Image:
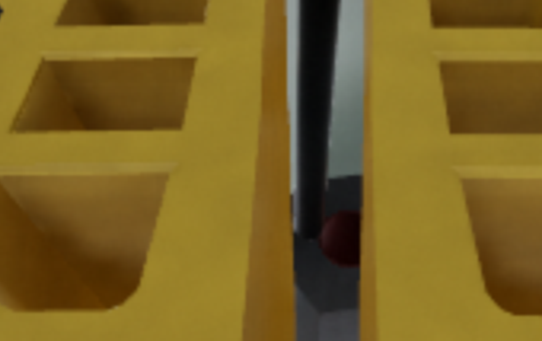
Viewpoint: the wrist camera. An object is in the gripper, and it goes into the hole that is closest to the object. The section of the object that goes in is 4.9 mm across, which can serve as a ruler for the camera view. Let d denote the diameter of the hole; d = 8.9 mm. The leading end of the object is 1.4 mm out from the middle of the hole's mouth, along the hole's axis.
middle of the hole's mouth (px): (349, 238)
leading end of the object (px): (309, 232)
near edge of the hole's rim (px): (348, 265)
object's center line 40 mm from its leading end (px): (317, 40)
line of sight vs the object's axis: 35.5°
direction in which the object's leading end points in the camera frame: [-0.03, 0.77, 0.63]
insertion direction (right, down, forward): [-0.03, 0.70, 0.71]
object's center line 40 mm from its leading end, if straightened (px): (315, 65)
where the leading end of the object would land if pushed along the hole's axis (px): (308, 236)
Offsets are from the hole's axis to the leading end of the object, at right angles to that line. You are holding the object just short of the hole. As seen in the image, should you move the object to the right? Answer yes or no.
Yes
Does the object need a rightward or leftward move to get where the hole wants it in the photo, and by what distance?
Rightward, 6.3 mm
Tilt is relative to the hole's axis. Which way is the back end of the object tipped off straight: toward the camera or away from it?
The back end is tipped away from the camera.
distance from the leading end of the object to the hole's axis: 6.3 mm
